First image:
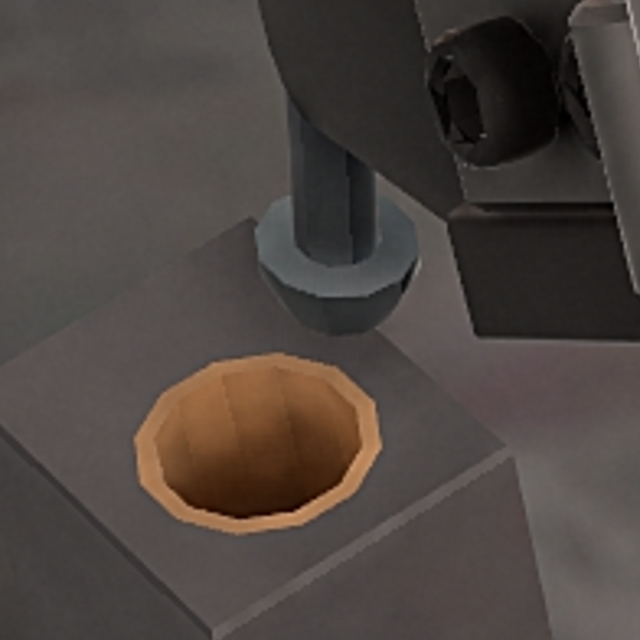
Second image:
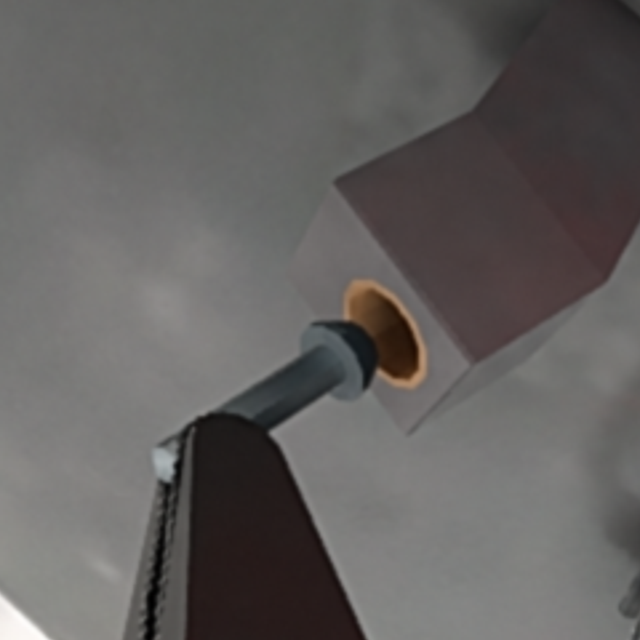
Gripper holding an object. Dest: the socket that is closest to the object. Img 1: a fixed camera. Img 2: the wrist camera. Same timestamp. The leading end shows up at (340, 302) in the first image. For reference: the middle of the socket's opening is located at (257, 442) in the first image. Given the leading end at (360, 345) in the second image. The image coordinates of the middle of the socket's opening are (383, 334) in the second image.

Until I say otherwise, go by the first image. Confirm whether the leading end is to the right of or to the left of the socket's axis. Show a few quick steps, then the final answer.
Leading end at (340, 302), socket at (257, 442)
Gap along the axis ≈ 6.0 mm
Pushed straight in, it lands at (362, 395)
Its miss has a component of 113.1 px right
Scale that way ≈ 22.09 px/mm
Offset = 113.1 / 22.09 = 5.1 mm
Answer: right
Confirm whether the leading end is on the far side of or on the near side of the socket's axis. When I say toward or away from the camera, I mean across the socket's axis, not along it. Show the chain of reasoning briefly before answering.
The first image: leading end at (340, 302), socket at (257, 442)
The second image: leading end at (360, 345), socket at (383, 334)
Let g be the gap along the axis, d the offset away from the first image's camera, and s the offset to the right in the first image
s ≈ 5.1 mm
In the first image it looks 5.2 mm out along the axis: 0.71 g + 0.7 d - 0.01 s = 5.2
In the second image it looks -0.2 mm across the axis (down is positive): -0.98 d + 0.21 s = -0.2
Solving: g = 6.1 mm, d = 1.3 mm
Answer: far side
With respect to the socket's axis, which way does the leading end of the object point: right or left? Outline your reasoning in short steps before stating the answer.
Leading end at (340, 302)
10 mm back along its center line: (331, 137)
If it were straight, that would be at (302, 140)
The difference has a component of 28.8 px right
At about 22.92 px/mm, that's 28.8 / 22.92 = 1.3 mm
Its rear end leans asin(1.3 / 10) = 7° that way, so its leading end points left
Answer: left
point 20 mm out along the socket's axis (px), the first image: (175, 121)
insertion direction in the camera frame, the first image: [0.12, 0.67, 0.73]
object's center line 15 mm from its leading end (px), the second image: (237, 424)
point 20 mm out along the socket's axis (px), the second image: (214, 433)
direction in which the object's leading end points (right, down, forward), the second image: [0.69, -0.48, 0.54]
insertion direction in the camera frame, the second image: [0.77, -0.47, 0.43]
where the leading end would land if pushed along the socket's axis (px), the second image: (409, 316)
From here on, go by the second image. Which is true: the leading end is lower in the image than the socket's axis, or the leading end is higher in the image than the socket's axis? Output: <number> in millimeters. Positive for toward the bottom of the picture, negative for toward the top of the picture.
-0.3
